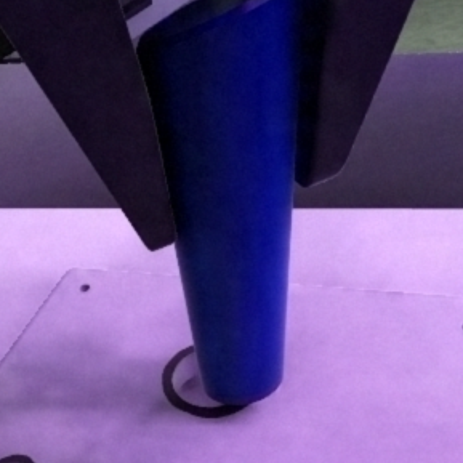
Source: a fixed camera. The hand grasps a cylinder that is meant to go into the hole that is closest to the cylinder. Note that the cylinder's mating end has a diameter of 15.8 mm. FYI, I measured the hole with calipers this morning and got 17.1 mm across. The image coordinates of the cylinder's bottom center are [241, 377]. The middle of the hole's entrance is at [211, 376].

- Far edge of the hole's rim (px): [213, 347]
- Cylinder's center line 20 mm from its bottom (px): [234, 286]
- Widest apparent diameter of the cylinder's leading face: 83 px
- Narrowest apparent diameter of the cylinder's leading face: 56 px
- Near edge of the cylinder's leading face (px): [240, 407]
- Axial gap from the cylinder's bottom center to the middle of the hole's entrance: 3.3 mm
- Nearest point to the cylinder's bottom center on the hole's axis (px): [211, 365]
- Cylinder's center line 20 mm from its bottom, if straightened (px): [250, 289]
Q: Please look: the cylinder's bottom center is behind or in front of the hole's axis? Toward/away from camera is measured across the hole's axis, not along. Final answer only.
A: In front
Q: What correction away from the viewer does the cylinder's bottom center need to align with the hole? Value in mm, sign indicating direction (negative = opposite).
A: 3.4
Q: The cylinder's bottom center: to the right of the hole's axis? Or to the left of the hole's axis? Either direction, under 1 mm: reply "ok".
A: Right
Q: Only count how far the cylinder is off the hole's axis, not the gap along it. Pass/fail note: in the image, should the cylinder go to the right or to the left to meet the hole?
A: To the left
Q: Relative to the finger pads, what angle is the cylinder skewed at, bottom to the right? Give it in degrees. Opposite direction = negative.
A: -1
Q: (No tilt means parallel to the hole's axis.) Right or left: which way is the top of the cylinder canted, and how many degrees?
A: Left, 7 degrees
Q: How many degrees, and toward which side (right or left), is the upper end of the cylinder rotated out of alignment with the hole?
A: 7° to the left
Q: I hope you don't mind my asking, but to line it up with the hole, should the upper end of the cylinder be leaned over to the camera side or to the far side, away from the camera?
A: Camera side
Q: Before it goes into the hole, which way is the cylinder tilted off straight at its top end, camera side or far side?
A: Far side
